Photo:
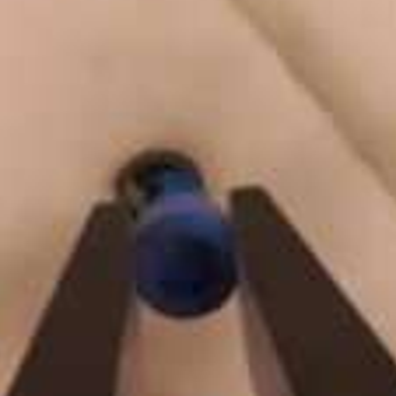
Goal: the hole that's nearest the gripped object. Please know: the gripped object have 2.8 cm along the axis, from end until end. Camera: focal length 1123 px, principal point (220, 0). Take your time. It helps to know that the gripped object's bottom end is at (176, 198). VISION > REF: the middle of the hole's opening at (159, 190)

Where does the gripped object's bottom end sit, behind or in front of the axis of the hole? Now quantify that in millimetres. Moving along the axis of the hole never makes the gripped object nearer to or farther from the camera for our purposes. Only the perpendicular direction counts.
in front, 0.1 mm
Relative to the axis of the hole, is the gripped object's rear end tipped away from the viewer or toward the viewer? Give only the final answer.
toward
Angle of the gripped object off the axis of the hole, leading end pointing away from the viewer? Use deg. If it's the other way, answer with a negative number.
8
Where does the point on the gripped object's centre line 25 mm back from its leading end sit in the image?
(186, 256)
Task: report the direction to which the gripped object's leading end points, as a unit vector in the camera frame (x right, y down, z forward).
[-0.08, -0.10, 0.99]
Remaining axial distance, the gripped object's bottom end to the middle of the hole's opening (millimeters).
3.4 mm
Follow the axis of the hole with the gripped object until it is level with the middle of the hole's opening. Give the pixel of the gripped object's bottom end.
(175, 188)
